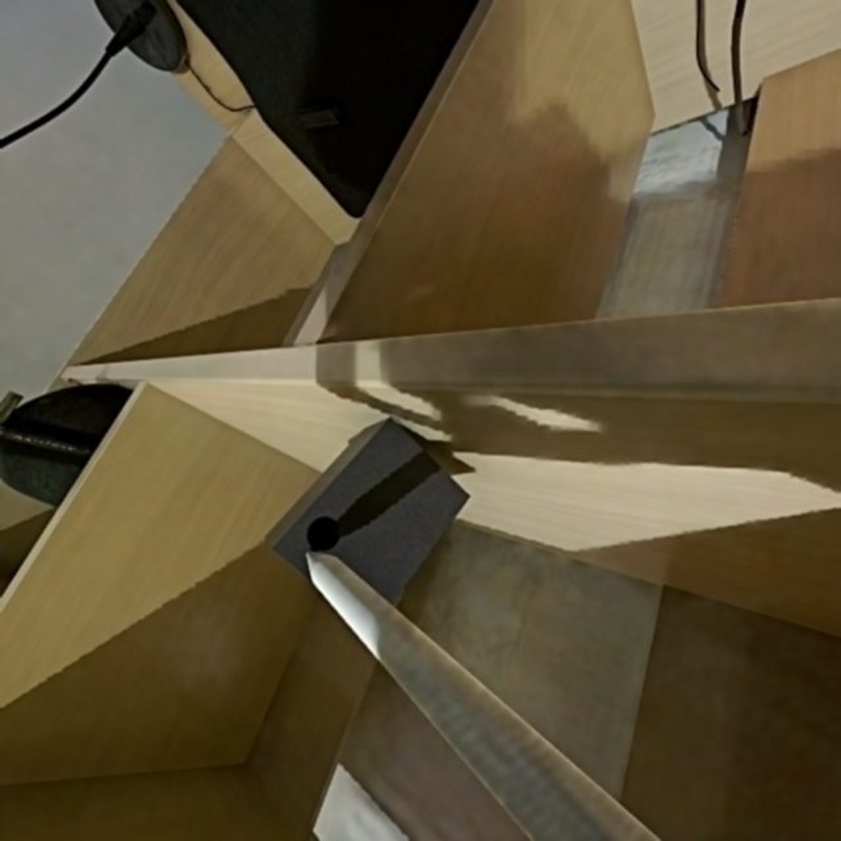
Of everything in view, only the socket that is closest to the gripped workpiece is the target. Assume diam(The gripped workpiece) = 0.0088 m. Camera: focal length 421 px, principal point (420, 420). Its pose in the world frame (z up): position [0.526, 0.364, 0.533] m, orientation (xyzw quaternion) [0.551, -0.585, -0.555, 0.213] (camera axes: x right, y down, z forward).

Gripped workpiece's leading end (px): (308, 553)
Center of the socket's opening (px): (324, 533)
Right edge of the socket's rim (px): (340, 533)
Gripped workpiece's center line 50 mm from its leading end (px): (380, 625)
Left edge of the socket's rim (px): (306, 534)
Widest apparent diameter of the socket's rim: 36 px
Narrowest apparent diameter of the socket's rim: 33 px
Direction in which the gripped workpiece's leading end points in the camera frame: [-0.52, -0.03, 0.85]
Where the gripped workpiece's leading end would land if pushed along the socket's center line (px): (308, 552)
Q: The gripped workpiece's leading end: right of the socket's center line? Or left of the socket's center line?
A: Left
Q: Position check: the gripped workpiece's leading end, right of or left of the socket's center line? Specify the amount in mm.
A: Left, 4.6 mm
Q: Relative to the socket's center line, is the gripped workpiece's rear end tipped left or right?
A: Right
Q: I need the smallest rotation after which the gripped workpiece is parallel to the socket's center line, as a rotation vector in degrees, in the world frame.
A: [3, 4, 11]
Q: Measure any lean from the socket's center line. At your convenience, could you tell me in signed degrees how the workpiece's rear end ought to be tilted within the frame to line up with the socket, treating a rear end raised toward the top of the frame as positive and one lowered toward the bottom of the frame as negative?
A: +9°
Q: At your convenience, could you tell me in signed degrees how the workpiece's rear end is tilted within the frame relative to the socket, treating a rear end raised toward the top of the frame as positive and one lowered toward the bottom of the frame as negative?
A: -9°
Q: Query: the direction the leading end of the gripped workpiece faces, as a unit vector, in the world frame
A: [-0.57, 0.82, -0.09]
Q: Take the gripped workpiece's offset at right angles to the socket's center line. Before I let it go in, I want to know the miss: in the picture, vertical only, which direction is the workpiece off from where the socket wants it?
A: Down
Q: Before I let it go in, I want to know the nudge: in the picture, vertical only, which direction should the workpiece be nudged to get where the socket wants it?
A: Up
